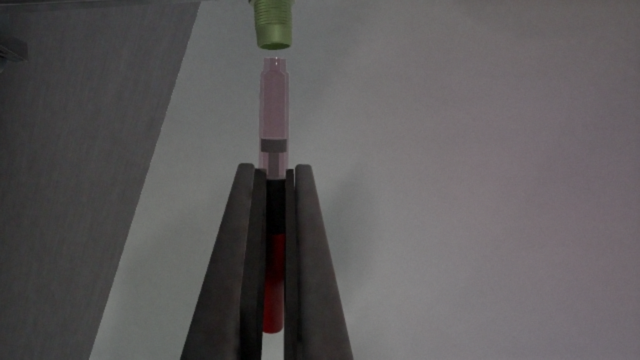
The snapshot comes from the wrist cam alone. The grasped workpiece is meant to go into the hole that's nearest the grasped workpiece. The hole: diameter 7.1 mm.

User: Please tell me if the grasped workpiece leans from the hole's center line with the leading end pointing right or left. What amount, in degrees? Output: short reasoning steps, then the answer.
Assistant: Leading end at (275, 57)
50 mm back along its center line: (272, 254)
If it were straight, that would be at (287, 260)
The difference has a component of 14.5 px left
At about 3.94 px/mm, that's 14.5 / 3.94 = 3.7 mm
Its rear end leans asin(3.7 / 50) = 4° that way, so its leading end points right
Answer: Right, 4°
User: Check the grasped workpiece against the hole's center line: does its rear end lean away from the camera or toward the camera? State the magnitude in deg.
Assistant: Away, 8°
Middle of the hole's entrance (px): (274, 46)
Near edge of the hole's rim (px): (274, 43)
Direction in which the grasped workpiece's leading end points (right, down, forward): [0.03, -0.98, -0.17]
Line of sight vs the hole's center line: 78°
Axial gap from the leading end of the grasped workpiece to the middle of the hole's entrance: 2.1 mm
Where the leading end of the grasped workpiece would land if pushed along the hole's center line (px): (274, 49)
